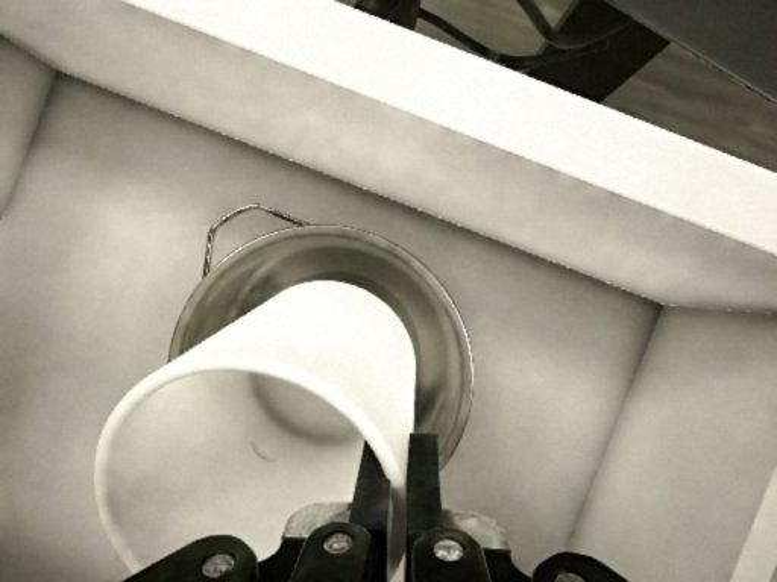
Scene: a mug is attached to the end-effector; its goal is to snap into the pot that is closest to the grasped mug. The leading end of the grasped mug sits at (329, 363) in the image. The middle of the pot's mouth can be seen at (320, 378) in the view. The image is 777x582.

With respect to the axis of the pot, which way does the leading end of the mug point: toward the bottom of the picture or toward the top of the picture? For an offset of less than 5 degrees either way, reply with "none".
up
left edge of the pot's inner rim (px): (175, 378)
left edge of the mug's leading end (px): (246, 360)
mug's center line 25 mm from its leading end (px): (312, 393)
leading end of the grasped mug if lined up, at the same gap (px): (317, 382)
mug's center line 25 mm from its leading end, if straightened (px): (321, 375)
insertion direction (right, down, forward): [0.00, -0.02, 1.00]
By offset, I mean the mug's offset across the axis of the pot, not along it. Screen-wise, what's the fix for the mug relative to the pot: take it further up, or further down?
Take it further down on the screen.
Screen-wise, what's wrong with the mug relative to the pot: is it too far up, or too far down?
It's too far up on the screen.
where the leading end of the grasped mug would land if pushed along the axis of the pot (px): (332, 360)
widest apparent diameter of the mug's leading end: 172 px
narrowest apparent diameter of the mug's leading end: 156 px
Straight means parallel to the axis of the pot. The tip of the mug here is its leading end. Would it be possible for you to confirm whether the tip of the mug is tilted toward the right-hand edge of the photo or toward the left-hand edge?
It is tilted toward the right-hand edge.
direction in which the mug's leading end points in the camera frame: [0.11, -0.25, 0.96]
